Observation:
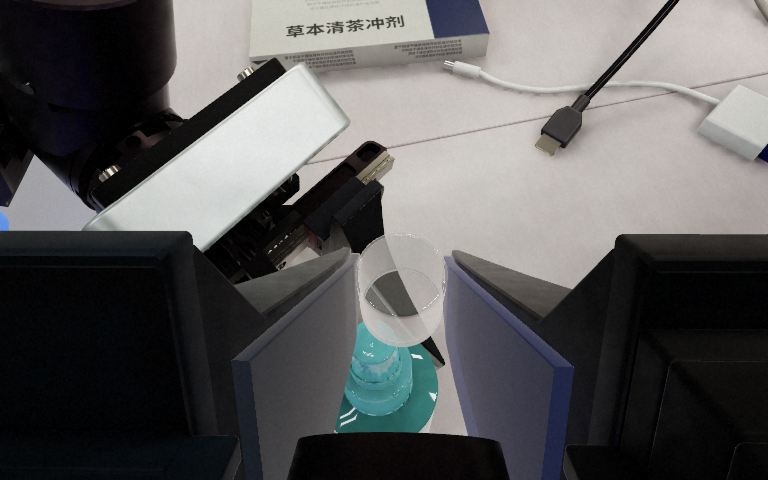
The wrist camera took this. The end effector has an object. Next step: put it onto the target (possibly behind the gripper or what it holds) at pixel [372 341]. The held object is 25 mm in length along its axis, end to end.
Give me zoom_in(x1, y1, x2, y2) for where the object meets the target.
zoom_in(300, 220, 480, 400)
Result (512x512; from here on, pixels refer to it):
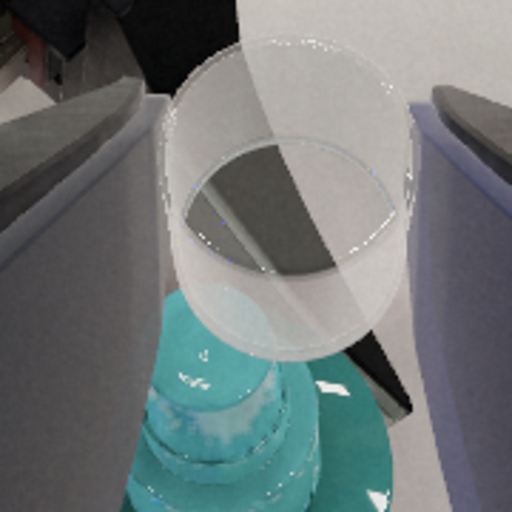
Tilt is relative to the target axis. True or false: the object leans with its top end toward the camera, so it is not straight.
True
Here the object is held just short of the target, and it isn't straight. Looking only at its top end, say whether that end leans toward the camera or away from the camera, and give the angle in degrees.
Toward the camera, 7°
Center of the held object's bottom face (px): (289, 246)
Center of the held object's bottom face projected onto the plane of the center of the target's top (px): (290, 354)
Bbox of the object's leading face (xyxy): [174, 138, 404, 361]
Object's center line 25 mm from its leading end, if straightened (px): (287, 110)
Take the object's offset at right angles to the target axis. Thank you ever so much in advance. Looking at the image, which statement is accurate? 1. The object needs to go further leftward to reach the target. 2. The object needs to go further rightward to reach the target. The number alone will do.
1
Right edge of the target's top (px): (274, 338)
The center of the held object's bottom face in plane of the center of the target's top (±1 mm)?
No
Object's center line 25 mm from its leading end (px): (288, 150)
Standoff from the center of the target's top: 28.8 mm
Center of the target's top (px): (206, 344)
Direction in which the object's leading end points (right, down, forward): [0.03, 0.40, 0.91]
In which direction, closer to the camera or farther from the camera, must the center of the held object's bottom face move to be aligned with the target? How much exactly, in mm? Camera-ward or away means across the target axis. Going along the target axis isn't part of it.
Farther, 2.0 mm
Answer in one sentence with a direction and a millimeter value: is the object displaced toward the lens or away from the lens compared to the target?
It is displaced 2.0 mm toward the lens.
